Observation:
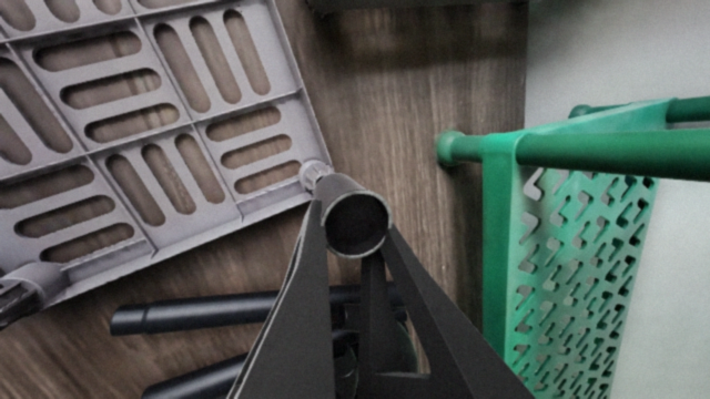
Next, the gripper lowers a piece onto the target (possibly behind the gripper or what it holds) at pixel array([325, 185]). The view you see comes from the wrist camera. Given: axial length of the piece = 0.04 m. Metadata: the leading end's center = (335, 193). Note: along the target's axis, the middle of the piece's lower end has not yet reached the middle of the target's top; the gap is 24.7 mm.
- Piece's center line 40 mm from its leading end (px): (358, 226)
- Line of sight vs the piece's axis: 22°
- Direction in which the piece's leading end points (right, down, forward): [-0.29, -0.32, 0.90]
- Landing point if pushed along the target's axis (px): (325, 185)
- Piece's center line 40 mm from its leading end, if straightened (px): (361, 216)
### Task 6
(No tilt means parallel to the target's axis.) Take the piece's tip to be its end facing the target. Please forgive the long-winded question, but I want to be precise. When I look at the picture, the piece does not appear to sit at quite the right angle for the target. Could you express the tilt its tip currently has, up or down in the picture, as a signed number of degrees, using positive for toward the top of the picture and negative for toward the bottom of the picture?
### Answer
+6°
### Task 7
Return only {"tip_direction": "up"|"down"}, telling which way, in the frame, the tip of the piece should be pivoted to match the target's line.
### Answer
{"tip_direction": "down"}
